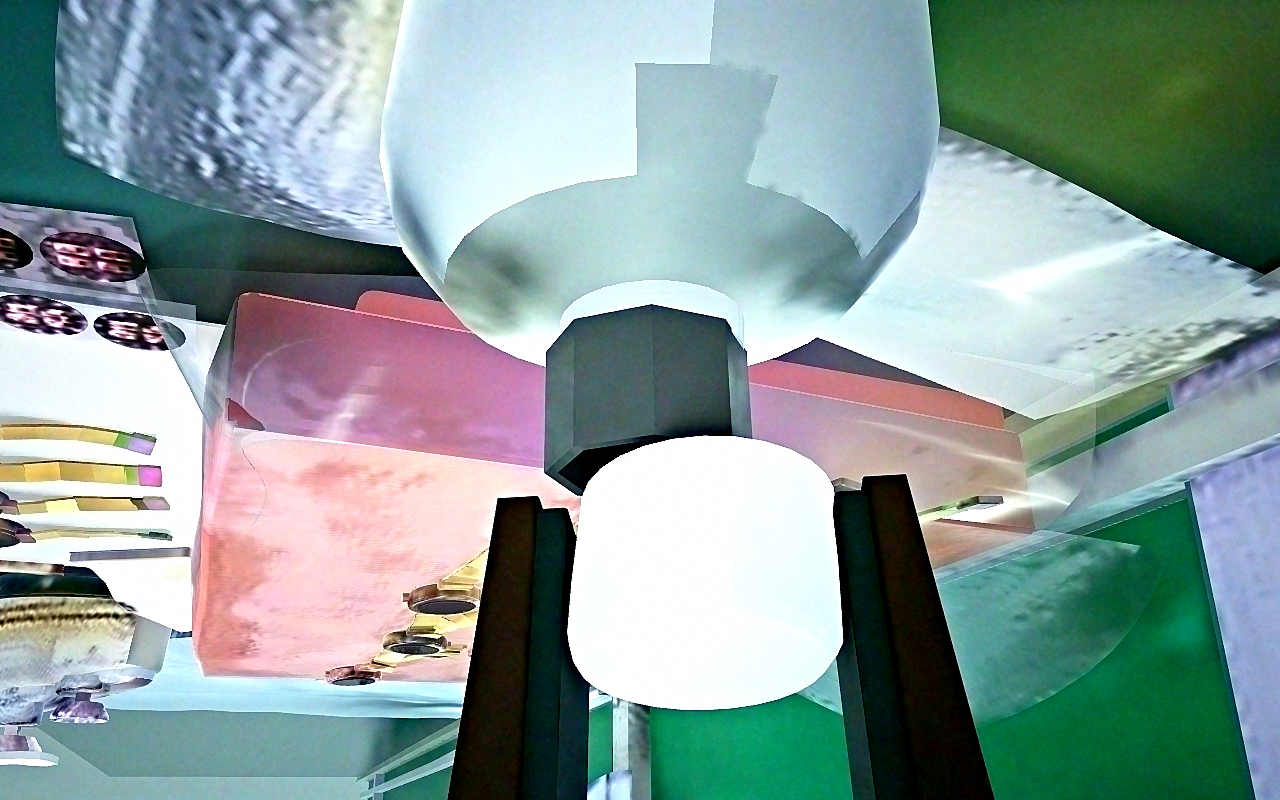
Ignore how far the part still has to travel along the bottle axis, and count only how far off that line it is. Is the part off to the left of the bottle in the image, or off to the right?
It's off to the right.
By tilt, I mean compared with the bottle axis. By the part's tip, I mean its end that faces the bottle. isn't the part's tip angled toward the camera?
no
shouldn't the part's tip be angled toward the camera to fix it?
yes
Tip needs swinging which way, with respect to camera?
Toward the camera.
